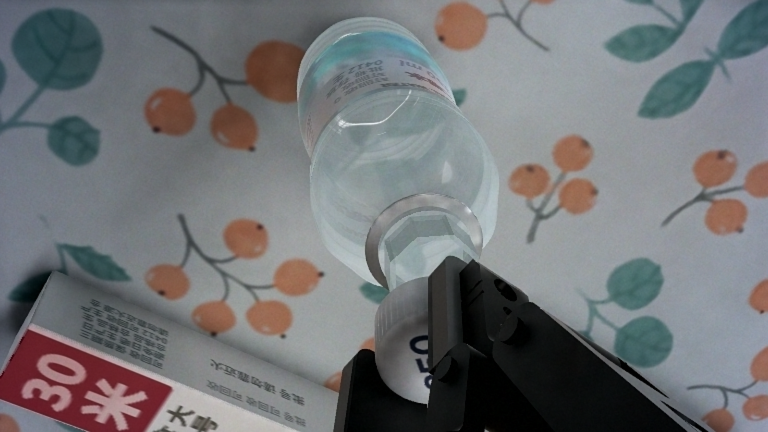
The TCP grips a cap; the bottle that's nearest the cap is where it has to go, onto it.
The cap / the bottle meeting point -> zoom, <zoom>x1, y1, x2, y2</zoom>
<zoom>340, 210, 560, 430</zoom>
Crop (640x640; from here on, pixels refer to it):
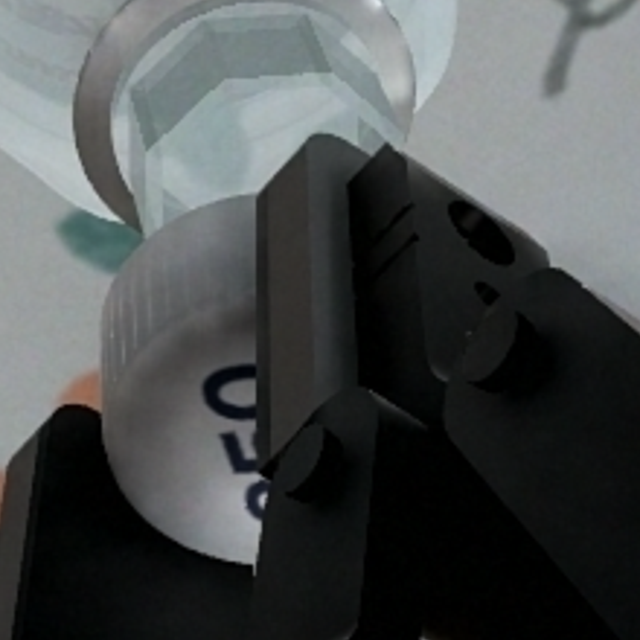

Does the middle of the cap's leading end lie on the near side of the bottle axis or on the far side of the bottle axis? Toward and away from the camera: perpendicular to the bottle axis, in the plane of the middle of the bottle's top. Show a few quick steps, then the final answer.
Leading end at [267, 330], bottle at [274, 190]
Gap along the axis ≈ 5.7 mm
Pushed straight on, it lands at [256, 294]
Its miss has a component of 93.2 px to the far side
Scale that way ≈ 9.33 px/mm
Offset = 93.2 / 9.33 = 10.0 mm
Answer: far side

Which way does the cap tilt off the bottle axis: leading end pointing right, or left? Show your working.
Leading end at [267, 330]
10 mm back along its center line: [277, 403]
If it were straight, that would be at [289, 399]
The difference has a component of 12.7 px left
At about 11.91 px/mm, that's 12.7 / 11.91 = 1.1 mm
Its back end leans asin(1.1 / 10) = 6° that way, so its leading end points right
Answer: right
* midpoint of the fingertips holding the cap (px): [255, 395]
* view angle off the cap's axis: 37°
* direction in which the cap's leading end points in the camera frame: [-0.03, -0.49, 0.87]
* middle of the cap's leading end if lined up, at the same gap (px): [286, 224]
